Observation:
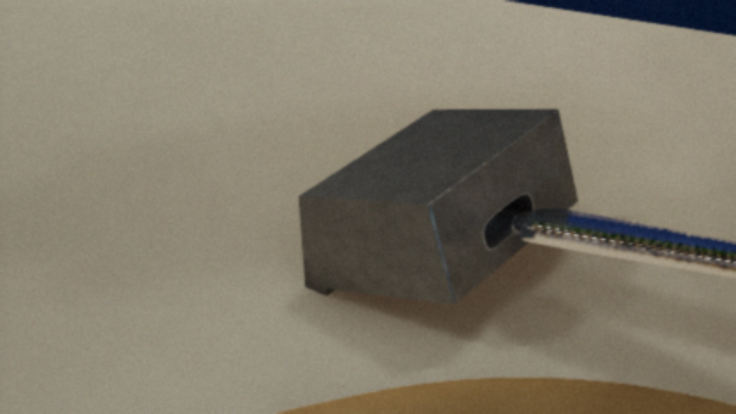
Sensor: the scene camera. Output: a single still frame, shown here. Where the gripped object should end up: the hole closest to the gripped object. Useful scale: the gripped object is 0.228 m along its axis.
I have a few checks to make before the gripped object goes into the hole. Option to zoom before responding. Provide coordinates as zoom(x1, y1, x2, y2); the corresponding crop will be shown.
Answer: zoom(370, 74, 710, 414)
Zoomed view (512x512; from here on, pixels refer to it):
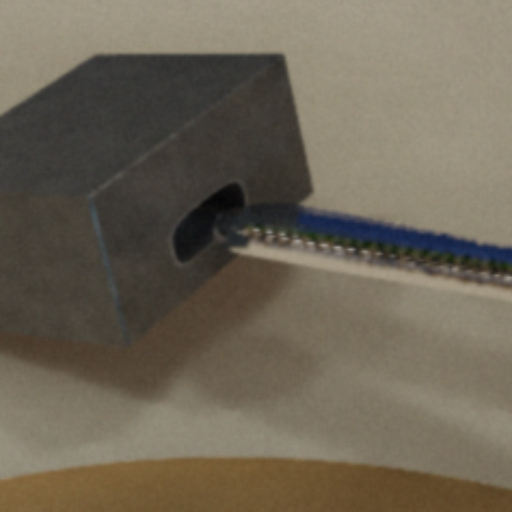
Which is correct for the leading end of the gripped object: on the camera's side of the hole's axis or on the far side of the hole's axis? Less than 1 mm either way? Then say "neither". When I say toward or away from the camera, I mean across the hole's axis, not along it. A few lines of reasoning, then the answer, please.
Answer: Leading end at (225, 219), hole at (209, 220)
Gap along the axis ≈ 0.5 mm
Pushed straight in, it lands at (223, 219)
Its miss has a component of 13.9 px away from the camera
Scale that way ≈ 3.53 px/mm
Offset = 13.9 / 3.53 = 3.9 mm
Answer: Far side
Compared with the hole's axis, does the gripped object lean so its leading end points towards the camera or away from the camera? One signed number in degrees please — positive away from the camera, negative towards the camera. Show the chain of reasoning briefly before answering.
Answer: If it were straight, the gripped object would be seen about 55° from end-on
It's seen about 60° from end-on
Its rear end leans 60 - 55 = 5° away from the camera, so its leading end points towards the camera
Answer: -5
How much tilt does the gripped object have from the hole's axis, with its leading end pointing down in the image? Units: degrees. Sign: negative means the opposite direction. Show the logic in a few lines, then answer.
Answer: Leading end at (225, 219)
30 mm back along its center line: (391, 251)
If it were straight, that would be at (386, 230)
The difference has a component of 20.4 px down in the image
At about 6.47 px/mm, that's 20.4 / 6.47 = 3.2 mm
Its rear end leans asin(3.2 / 30) = 6° that way, so its leading end points up in the image
Answer: -6
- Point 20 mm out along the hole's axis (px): (314, 227)
